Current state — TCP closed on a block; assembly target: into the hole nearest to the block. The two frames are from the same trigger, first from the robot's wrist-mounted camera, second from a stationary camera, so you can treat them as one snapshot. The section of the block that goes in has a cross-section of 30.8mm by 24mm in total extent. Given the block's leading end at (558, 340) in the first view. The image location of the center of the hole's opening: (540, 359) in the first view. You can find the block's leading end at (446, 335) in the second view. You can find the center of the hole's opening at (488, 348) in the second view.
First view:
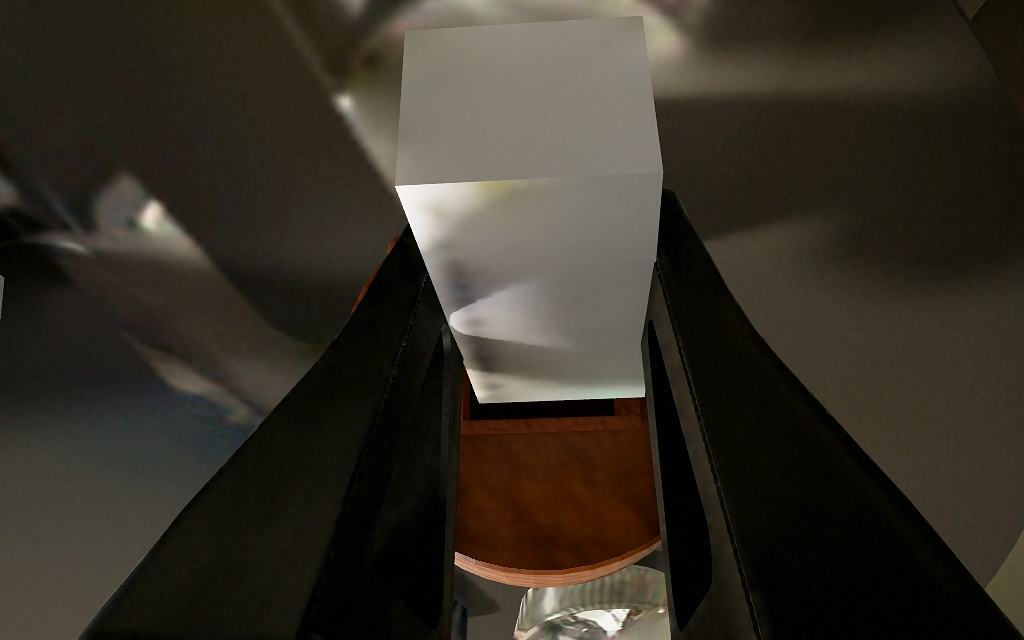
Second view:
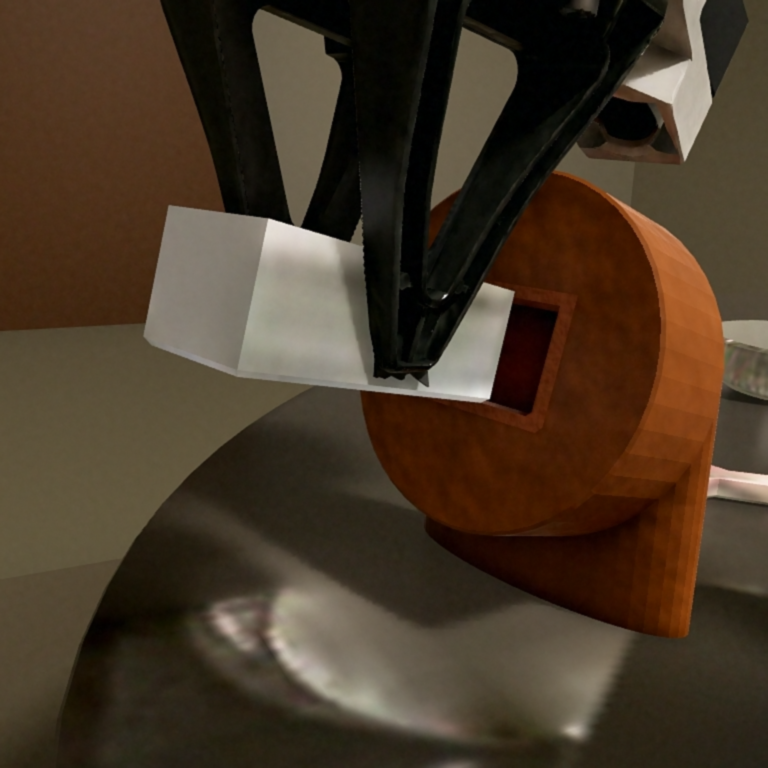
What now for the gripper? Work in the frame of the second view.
Tilt the block's rear end 2.8° up in the image, pivoting on its leading end. Shift the block 4 mm towards the camera. Then slide it straight in.
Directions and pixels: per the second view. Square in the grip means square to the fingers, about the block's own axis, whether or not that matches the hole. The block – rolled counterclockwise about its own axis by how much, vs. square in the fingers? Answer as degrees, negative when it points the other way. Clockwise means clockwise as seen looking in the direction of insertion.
+0.8
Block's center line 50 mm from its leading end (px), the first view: (555, 180)
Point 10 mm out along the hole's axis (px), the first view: (539, 341)
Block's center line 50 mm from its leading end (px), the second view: (268, 299)
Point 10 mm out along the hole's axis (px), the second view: (460, 340)
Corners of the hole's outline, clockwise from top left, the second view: (450, 285), (560, 305), (530, 417), (424, 385)
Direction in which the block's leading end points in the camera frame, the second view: [0.69, 0.08, 0.72]
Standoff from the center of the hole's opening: 11 mm
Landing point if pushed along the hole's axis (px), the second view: (476, 343)
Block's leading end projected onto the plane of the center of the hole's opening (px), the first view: (557, 360)
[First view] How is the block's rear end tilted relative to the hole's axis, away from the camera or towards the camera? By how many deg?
Away, 2.8°
